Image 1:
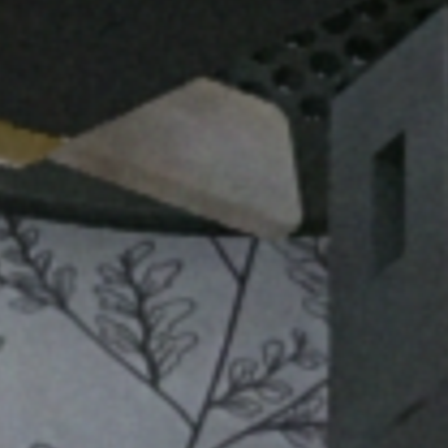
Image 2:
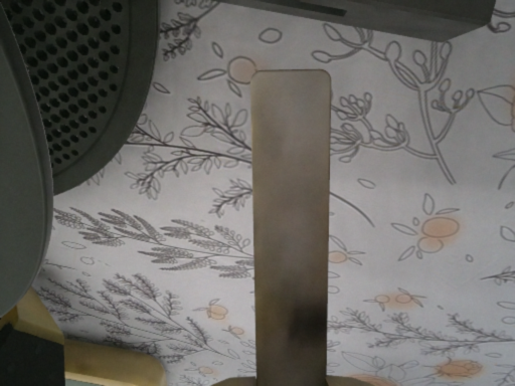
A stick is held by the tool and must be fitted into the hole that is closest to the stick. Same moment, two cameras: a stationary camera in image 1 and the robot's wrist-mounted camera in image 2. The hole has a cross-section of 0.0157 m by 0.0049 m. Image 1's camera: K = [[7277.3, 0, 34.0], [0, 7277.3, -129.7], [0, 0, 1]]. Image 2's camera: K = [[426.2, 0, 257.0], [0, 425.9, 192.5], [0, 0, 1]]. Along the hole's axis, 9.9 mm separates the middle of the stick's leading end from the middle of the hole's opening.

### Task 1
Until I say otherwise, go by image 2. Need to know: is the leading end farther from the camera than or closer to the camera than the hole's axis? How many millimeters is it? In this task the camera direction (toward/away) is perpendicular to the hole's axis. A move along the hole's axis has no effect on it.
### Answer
Farther, 3 mm
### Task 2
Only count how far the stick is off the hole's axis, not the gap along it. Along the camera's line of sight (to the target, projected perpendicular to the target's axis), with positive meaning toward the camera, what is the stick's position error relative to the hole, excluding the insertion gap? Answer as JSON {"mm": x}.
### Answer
{"mm": -3}
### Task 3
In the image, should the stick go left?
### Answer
Yes
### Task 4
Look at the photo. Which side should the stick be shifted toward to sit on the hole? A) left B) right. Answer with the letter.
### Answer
A
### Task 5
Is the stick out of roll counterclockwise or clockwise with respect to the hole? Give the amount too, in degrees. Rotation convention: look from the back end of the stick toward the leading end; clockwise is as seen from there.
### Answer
Clockwise, 2.0°
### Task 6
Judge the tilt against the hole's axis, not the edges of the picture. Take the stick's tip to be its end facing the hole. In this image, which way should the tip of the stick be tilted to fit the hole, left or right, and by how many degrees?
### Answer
Right, 11.3 degrees
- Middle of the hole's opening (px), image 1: (389, 203)
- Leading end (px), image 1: (286, 177)
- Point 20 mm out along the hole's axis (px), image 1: (218, 106)
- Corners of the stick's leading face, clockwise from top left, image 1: (267, 125), (288, 108), (306, 231), (285, 247)
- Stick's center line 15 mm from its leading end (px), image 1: (159, 129)
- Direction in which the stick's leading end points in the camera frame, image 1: [0.78, 0.31, 0.54]
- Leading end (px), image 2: (290, 69)
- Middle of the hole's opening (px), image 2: (297, 4)
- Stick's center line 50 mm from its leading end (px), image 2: (290, 336)
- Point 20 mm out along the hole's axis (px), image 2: (274, 128)
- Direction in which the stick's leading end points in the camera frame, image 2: [-0.02, -0.98, -0.20]
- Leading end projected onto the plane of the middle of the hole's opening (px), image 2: (301, 9)
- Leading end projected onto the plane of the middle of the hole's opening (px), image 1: (370, 225)
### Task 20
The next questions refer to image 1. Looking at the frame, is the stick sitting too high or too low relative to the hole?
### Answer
Too low
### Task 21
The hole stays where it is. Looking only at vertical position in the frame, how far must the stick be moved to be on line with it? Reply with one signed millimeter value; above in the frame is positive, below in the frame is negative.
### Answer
+3 mm
